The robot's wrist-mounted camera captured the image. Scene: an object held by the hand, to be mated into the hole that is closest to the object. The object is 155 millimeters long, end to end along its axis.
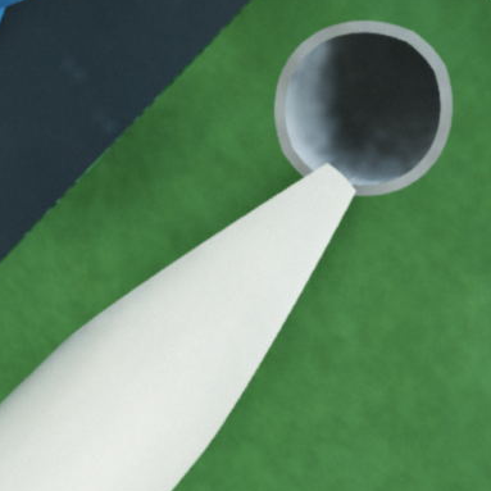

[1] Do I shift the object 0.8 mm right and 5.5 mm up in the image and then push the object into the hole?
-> Not yet. Tilt the object's back end 2.9 deg right and 5.2 deg up in the image, pivoting on its leading end. Then make that move, and slide it straight in.
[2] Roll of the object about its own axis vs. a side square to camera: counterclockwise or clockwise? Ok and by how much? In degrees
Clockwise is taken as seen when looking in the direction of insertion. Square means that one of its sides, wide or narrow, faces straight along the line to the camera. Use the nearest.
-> clockwise, 3.5 deg
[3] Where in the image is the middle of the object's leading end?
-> (294, 221)
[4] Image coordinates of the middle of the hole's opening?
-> (360, 110)
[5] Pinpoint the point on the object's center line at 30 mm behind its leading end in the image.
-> (123, 407)
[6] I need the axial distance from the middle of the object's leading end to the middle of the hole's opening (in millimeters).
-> 13.3 mm
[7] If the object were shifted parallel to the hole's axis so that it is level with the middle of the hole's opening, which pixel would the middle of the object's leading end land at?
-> (344, 168)
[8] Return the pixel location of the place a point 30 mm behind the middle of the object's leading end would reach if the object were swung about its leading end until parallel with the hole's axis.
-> (145, 378)
